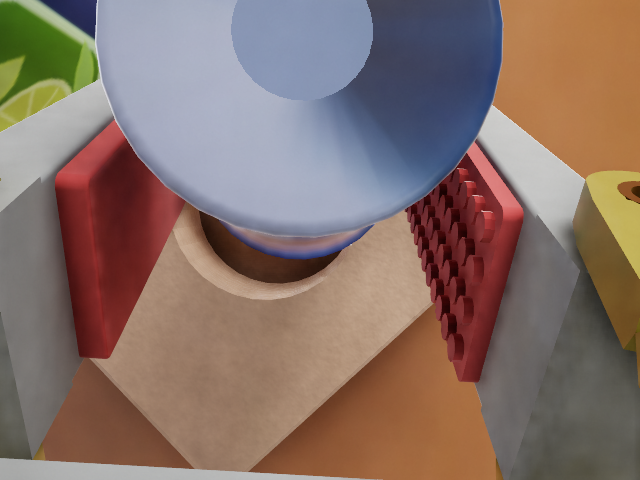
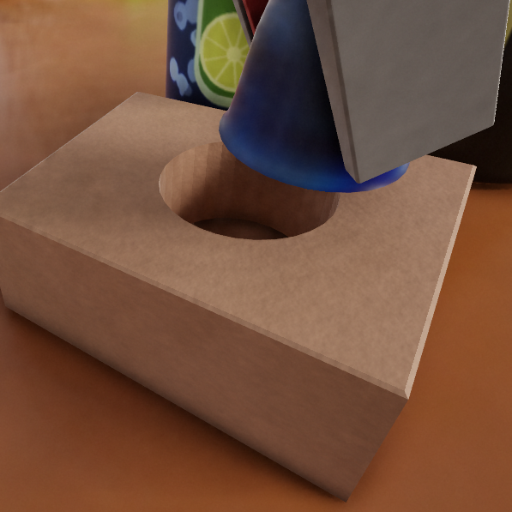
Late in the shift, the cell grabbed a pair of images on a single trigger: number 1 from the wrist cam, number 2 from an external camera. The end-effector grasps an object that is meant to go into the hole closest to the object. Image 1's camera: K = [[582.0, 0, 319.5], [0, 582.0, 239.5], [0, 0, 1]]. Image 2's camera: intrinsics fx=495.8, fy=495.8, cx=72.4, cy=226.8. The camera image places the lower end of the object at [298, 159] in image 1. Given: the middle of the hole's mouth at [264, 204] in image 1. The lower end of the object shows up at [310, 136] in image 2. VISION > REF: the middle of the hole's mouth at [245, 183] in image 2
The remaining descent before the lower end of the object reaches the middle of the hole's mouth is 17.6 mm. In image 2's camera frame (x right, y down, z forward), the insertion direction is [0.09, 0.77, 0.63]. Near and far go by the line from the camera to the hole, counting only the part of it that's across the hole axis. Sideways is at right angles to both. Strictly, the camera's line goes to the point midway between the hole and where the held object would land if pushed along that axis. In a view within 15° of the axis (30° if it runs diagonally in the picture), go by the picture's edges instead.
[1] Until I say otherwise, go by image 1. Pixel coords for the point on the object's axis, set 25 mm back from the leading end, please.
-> [299, 136]
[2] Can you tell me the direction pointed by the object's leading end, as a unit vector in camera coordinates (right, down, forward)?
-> [-0.04, 0.01, 1.00]
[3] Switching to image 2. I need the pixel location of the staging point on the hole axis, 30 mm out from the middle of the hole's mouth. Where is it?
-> [261, 77]
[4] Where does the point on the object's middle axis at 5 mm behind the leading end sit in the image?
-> [316, 118]
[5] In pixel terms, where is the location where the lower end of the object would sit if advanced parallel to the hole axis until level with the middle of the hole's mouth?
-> [295, 197]
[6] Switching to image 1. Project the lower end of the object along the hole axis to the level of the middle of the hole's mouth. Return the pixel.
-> [303, 165]
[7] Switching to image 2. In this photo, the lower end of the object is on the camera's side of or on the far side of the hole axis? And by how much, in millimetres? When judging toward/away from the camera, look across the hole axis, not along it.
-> 3.0 mm to the camera's side
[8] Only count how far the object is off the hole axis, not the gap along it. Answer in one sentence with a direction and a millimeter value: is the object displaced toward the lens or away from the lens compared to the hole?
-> It is displaced 3.0 mm toward the lens.
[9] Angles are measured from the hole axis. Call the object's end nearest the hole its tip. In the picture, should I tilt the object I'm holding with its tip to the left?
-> No
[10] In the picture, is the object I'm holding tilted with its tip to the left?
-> Yes
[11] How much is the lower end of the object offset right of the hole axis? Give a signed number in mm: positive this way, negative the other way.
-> 12.8
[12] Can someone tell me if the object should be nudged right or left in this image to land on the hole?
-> It should be nudged left.
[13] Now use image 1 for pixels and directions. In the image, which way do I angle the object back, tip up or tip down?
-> Tip up
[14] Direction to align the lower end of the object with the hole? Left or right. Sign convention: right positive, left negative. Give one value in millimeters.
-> -9.4
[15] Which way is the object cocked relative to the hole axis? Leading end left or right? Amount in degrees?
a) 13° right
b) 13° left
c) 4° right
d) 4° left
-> d
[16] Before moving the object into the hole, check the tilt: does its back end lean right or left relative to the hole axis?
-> Right
